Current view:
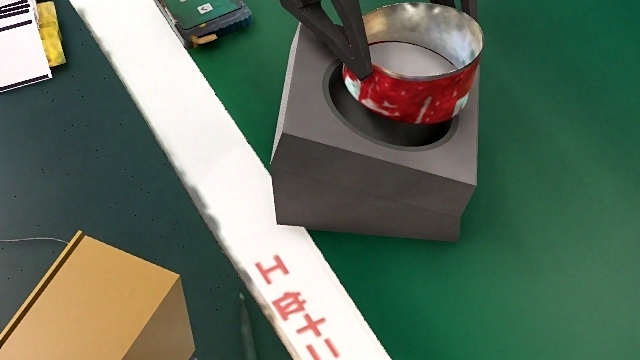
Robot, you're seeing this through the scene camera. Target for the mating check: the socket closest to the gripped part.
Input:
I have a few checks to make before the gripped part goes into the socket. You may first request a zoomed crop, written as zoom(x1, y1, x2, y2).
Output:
zoom(310, 0, 610, 300)
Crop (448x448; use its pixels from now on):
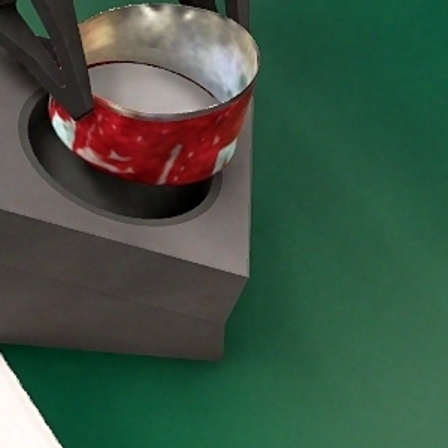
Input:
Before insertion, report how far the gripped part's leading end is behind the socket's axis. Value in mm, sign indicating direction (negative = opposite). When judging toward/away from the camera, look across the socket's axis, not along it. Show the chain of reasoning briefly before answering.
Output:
Leading end at (142, 123), socket at (121, 149)
Gap along the axis ≈ 6.6 mm
Pushed straight in, it lands at (137, 134)
Its miss has a component of 21.0 px away from the viewer
Scale that way ≈ 1.43 px/mm
Offset = 21.0 / 1.43 = 14.7 mm
Answer: 14.7
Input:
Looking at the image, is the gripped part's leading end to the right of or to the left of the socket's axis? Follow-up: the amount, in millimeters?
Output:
4.1 mm right
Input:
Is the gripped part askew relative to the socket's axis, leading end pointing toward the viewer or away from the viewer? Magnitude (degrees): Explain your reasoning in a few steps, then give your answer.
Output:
Leading end at (142, 123)
30 mm back along its center line: (157, 70)
If it were straight, that would be at (164, 72)
The difference has a component of 0.0 px toward the viewer
At about 1.4 px/mm, that's 0.0 / 1.4 = 0.0 mm
Its back end leans asin(0.0 / 30) = 0° that way
Answer: 0 degrees
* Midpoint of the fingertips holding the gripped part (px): (164, 95)
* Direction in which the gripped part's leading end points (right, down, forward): [-0.17, 0.72, 0.68]
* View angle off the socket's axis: 51 degrees
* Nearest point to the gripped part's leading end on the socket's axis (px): (125, 138)
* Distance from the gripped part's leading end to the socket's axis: 15.2 mm
